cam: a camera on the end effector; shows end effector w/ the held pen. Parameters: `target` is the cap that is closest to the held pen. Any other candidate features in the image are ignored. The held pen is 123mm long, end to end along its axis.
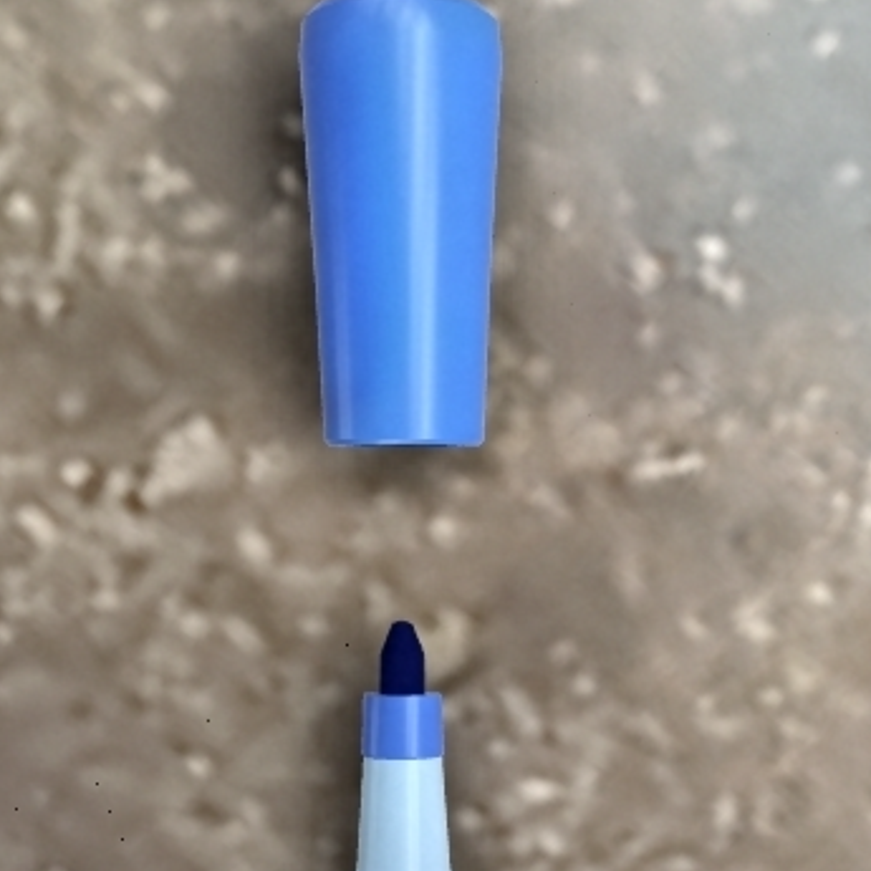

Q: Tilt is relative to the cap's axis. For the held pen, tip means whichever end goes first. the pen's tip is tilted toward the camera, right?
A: no
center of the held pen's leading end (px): (402, 620)
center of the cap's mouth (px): (404, 445)
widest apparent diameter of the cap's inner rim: 120 px
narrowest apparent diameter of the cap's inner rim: 3 px
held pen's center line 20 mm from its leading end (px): (403, 825)
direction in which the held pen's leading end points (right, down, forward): [0.00, -0.99, -0.13]
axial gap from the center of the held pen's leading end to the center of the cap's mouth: 16.3 mm
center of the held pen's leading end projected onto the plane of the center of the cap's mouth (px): (400, 446)
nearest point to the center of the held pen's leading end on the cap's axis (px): (405, 621)
